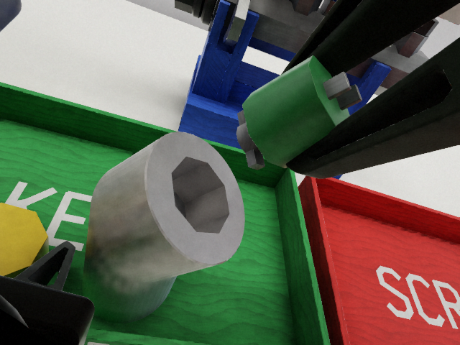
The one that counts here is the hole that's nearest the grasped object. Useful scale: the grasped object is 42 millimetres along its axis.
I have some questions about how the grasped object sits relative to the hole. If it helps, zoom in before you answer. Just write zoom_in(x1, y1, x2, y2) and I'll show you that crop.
zoom_in(110, 50, 360, 300)
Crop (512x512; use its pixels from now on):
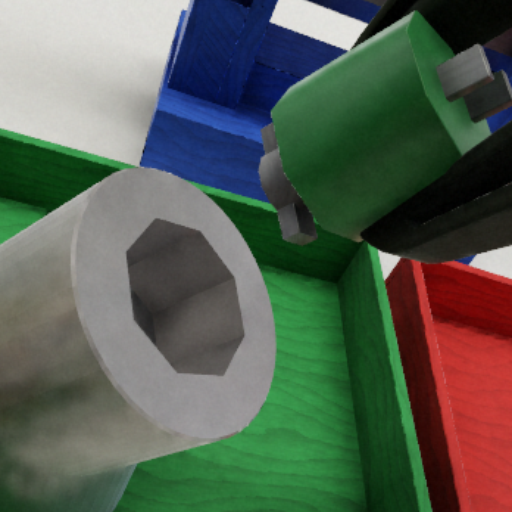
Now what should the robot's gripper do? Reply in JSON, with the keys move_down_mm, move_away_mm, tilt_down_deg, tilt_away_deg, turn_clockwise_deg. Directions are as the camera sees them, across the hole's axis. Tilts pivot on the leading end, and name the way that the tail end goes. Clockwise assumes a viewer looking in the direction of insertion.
{"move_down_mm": 11.2, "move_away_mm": -10.4, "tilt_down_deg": 0, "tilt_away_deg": 0, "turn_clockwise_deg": 0}
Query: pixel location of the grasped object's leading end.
(280, 187)
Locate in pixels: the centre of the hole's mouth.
(189, 296)
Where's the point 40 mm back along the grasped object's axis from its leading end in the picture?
(483, 81)
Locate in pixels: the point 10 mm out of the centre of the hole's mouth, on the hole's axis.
(228, 279)
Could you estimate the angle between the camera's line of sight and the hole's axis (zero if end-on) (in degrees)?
51.2°
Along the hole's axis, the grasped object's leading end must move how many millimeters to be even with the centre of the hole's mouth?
22.3 mm
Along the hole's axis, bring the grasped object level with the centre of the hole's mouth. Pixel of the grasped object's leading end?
(193, 231)
